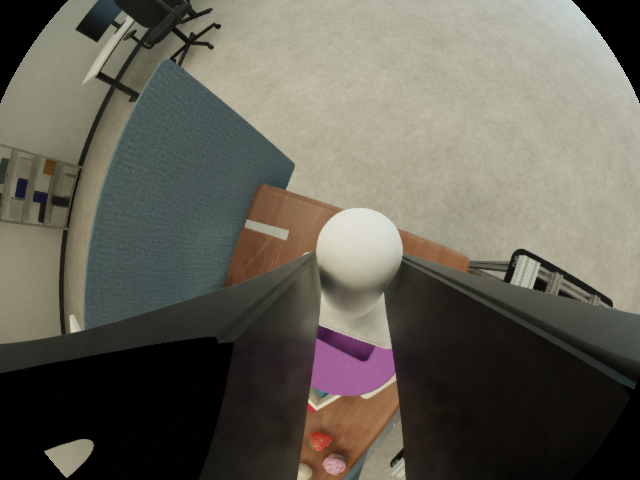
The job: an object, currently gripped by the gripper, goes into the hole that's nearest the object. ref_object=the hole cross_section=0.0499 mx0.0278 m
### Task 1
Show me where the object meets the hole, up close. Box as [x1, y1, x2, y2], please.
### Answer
[220, 160, 540, 480]
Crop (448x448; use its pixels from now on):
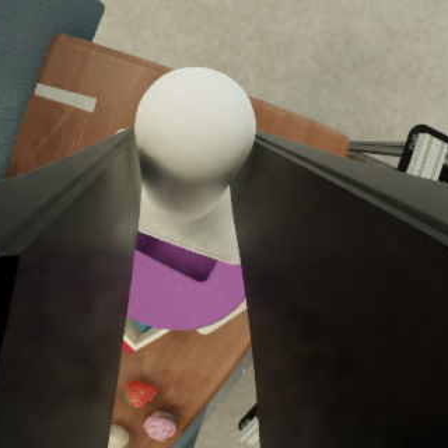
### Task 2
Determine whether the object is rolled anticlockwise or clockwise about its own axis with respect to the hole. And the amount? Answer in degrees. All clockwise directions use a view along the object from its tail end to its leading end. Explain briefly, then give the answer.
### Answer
Across its leading end, its midline runs from [102, 169] to [257, 225]
Matched to the hole, that would run from [107, 160] to [253, 236]
So it's rolled about 8° anticlockwise
So: 8 degrees anticlockwise
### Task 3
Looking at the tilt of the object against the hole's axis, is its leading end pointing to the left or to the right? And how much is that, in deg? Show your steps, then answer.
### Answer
Leading end at [178, 198]
50 mm back along its center line: [198, 111]
If it were straight, that would be at [136, 79]
The difference has a component of 59.1 px to the right
At about 6.32 px/mm, that's 59.1 / 6.32 = 9.4 mm
Its tail end leans asin(9.4 / 50) = 11° that way, so its leading end points to the left
So: 11 degrees left
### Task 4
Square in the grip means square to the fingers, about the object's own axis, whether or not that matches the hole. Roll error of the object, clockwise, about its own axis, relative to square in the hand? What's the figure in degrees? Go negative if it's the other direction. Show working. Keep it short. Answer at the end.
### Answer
Across its leading end, its midline runs from [102, 169] to [257, 225]
Square in the fingers, that would run from [94, 196] to [260, 197]
So it's rolled about 21° clockwise
So: 21
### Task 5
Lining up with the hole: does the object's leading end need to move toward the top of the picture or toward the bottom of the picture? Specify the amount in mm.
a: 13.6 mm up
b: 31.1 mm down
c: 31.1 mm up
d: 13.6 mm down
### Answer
a
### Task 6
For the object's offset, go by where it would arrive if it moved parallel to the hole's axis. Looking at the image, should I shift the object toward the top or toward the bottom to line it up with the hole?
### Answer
Shift it toward the top of the image.
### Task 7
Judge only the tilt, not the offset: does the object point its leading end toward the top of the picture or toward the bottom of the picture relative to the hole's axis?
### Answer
Up
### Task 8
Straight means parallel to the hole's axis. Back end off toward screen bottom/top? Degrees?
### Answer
Toward screen bottom, 8°
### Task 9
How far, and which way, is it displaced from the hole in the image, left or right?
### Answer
13.2 mm right
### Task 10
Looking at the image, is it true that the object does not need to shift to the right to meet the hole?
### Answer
Yes
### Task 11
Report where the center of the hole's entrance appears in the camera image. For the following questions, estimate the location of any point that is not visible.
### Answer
[176, 243]
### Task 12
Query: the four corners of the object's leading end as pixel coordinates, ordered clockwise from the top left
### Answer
[120, 133], [268, 184], [243, 268], [83, 208]
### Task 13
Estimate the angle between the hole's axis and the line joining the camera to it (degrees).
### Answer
17
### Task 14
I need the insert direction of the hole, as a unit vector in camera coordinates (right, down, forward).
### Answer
[0.23, 0.60, 0.76]
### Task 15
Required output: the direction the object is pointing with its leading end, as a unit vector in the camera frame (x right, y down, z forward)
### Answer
[0.04, 0.50, 0.87]
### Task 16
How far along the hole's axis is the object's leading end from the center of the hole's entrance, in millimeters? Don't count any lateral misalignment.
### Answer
Can't tell exactly from this far: probably 92 to 113 mm. A closer look would settle it.
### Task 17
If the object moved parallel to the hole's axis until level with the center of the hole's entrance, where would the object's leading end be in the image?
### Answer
[201, 264]
